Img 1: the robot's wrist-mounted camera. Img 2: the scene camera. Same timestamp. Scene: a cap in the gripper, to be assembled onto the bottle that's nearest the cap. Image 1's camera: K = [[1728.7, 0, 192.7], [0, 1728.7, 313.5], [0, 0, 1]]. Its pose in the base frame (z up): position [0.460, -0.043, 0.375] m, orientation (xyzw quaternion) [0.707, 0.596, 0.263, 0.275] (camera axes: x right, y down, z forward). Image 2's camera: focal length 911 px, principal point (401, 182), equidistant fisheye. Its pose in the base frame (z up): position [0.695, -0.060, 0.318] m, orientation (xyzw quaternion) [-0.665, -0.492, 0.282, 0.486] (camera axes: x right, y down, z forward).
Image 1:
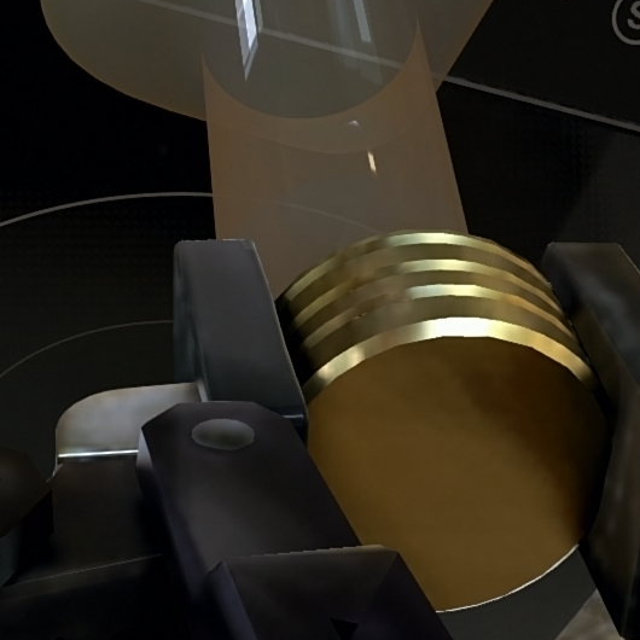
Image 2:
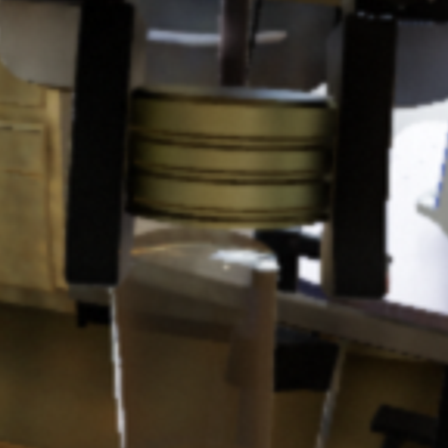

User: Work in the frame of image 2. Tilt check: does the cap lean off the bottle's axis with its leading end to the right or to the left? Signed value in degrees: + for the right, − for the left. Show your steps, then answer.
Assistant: Leading end at (226, 208)
10 mm back along its center line: (230, 138)
If it were straight, that would be at (229, 142)
The difference has a component of 1.3 px to the right
At about 7.21 px/mm, that's 1.3 / 7.21 = 0.2 mm
Its tail end leans asin(0.2 / 10) = 1° that way, so its leading end points to the left
Answer: -1
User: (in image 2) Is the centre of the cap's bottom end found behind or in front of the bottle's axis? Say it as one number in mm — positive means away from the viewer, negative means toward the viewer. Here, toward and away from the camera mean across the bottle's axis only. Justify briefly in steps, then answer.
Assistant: Image 2: leading end at (226, 208), bottle at (193, 262)
Image 1: leading end at (409, 374), bottle at (349, 299)
Let g be the gap along the axis, d the offset away from image 2's camera, and s the offset to the right in image 2
s ≈ 4.7 mm
In image 2 it looks 7.6 mm out along the axis: 0.89 g + 0.46 d - 0.01 s = 7.6
In image 1 it looks 7.8 mm out along the axis: 0.71 g - 0.69 d + 0.14 s = 7.8
Solving: g = 9.1 mm, d = -1.0 mm
Answer: -1.0
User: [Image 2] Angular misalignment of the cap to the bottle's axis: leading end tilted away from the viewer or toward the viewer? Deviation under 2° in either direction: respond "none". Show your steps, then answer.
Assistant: If it were straight, the cap would be seen about 66° from end-on
It's seen about 80° from end-on
Its tail end leans 80 - 66 = 14° away from the viewer, so its leading end points toward the viewer
Answer: toward
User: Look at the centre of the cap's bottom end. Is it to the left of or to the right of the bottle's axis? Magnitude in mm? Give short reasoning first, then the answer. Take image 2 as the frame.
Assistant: Leading end at (226, 208), bottle at (193, 262)
Gap along the axis ≈ 9.1 mm
Pushed straight on, it lands at (225, 265)
Its miss has a component of 32.0 px to the right
Scale that way ≈ 6.84 px/mm
Offset = 32.0 / 6.84 = 4.7 mm
Answer: right, 4.7 mm
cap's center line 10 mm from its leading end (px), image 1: (429, 436)
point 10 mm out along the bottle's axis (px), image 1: (361, 374)
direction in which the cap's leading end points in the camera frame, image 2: [-0.07, 0.99, 0.14]
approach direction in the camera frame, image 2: [-0.10, 0.92, 0.37]
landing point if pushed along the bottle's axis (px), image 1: (396, 306)
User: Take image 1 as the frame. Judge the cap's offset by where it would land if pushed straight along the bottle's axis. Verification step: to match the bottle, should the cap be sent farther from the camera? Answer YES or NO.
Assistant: NO
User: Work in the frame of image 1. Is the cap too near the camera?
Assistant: No
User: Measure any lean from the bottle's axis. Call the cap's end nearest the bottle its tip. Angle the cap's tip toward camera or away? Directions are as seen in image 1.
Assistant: toward
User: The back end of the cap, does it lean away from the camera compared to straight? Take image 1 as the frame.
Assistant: No
